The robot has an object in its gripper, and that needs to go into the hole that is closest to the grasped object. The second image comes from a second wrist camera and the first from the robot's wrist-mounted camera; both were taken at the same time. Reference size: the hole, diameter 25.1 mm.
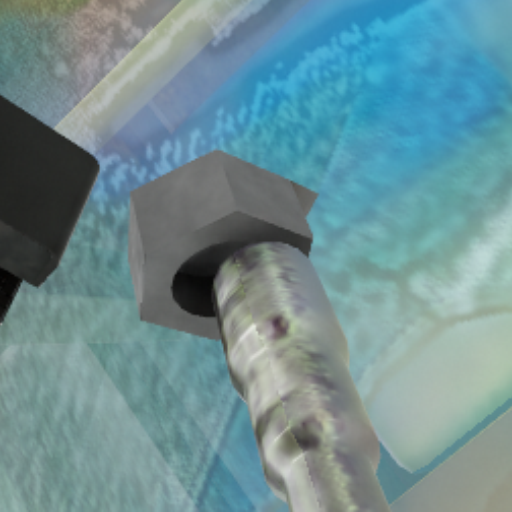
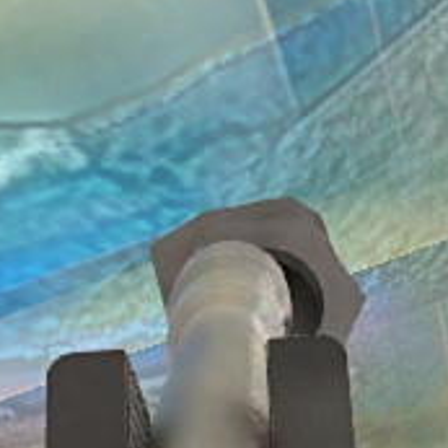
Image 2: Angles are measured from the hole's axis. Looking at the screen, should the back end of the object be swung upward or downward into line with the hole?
upward

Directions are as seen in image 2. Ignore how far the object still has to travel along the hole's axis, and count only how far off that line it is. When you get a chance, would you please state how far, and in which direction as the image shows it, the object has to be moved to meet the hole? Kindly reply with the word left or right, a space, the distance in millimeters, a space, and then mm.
right 8 mm

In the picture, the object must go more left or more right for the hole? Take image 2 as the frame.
More right

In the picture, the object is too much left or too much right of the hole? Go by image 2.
Too much left

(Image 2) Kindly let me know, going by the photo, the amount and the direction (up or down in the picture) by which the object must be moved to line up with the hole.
Down, 1 mm
